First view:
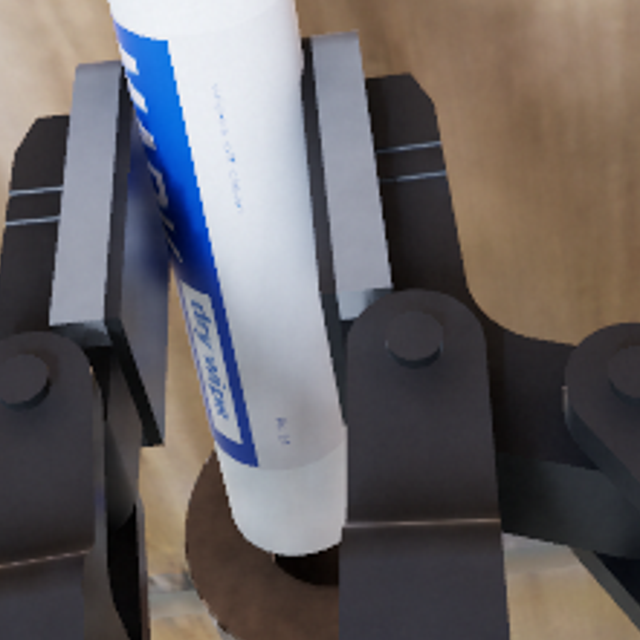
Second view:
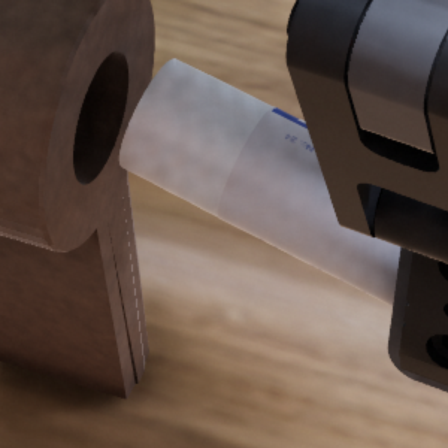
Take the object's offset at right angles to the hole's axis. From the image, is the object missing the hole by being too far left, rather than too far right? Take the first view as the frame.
Yes

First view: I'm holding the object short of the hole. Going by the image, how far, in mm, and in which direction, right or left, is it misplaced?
4 mm, left

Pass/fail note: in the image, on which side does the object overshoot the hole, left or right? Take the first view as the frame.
Left

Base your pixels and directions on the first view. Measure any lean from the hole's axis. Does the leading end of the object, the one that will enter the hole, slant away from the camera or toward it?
toward

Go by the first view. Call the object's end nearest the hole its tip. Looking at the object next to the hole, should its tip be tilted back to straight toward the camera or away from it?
Its tip should be tilted back away from the camera.

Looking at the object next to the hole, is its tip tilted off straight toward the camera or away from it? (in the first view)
Its tip is tilted off toward the camera.

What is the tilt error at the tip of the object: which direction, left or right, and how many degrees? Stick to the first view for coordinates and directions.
Left, 6°

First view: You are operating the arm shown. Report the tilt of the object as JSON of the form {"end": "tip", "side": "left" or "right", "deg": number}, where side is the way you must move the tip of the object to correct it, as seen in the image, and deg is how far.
{"end": "tip", "side": "right", "deg": 6}
